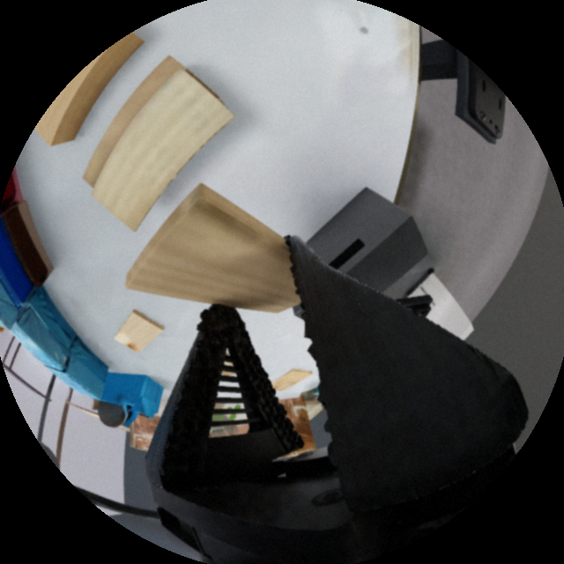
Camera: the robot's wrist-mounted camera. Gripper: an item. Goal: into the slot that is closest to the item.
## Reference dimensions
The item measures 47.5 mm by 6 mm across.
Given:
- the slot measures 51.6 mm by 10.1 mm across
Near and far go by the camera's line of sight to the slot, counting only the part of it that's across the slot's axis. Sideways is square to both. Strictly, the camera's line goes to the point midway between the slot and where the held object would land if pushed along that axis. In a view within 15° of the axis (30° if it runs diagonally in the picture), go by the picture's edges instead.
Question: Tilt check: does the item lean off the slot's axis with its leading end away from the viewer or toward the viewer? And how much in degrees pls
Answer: 26 deg away

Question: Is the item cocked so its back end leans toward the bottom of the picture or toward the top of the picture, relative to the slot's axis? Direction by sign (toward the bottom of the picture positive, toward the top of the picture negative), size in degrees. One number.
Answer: 3

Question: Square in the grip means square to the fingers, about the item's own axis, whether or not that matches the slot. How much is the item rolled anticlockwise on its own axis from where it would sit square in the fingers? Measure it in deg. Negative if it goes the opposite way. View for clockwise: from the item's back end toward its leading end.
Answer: -11

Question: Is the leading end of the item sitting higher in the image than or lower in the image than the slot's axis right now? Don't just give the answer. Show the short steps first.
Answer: Leading end at (305, 296), slot at (334, 265)
Gap along the axis ≈ 9.5 mm
Pushed straight in, it lands at (314, 302)
Its miss has a component of 41.1 px toward the bottom of the picture
Scale that way ≈ 1.47 px/mm
Offset = 41.1 / 1.47 = 28.0 mm
=> lower

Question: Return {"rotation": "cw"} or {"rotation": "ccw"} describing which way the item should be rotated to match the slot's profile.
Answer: {"rotation": "ccw"}

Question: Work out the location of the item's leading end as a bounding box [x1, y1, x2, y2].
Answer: [275, 277, 340, 313]

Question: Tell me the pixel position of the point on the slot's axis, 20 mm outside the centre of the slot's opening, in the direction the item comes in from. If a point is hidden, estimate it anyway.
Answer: (315, 250)

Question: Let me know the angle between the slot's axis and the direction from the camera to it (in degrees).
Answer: 49

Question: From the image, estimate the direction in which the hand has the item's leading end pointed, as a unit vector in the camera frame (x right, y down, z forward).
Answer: [0.52, 0.20, 0.83]

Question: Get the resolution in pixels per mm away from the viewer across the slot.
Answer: 0.9

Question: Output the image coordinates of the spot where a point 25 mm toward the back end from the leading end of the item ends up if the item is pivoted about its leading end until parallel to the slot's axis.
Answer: (276, 279)

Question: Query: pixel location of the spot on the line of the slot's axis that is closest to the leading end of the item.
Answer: (325, 258)
